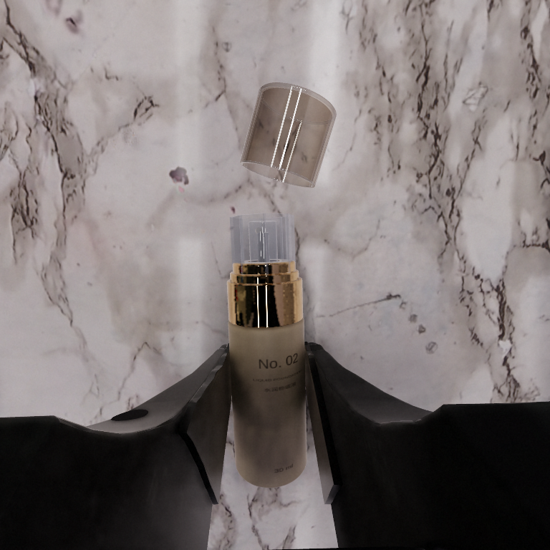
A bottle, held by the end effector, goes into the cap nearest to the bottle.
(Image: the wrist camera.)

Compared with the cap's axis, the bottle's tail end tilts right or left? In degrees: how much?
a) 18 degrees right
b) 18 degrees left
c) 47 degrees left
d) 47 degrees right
a
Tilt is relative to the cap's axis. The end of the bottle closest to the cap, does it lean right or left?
It leans left.
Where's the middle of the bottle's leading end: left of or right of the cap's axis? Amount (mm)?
Left, 1.6 mm
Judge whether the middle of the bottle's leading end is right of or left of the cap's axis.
Left
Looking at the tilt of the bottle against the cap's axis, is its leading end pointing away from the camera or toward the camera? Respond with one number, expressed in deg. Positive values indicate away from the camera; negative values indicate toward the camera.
4
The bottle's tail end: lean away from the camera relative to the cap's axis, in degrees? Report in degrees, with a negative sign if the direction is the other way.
-4
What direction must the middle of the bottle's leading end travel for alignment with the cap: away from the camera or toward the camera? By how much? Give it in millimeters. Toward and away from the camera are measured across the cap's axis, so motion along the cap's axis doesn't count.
Hard to tell from this view: probably between 5.0 mm toward and 7.0 mm away. I'd look again from closer, or from another side.
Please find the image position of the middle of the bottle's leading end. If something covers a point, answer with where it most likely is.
[262, 216]
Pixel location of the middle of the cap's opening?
[277, 175]
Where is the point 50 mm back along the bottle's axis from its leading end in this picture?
[266, 327]
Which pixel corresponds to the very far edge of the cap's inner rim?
[275, 180]
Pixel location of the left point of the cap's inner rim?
[242, 164]
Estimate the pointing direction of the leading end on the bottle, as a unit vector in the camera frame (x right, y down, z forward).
[-0.03, -0.99, -0.11]
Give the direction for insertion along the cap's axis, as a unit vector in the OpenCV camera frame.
[0.28, -0.94, -0.17]
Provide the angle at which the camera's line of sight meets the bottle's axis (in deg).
85 degrees
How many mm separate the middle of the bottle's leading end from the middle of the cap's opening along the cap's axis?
18.0 mm
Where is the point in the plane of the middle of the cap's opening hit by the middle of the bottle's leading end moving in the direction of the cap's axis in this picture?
[273, 174]
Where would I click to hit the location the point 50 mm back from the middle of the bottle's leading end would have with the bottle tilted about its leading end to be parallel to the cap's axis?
[232, 321]
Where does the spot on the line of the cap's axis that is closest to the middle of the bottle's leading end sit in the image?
[265, 217]
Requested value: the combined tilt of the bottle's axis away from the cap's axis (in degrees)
19 degrees
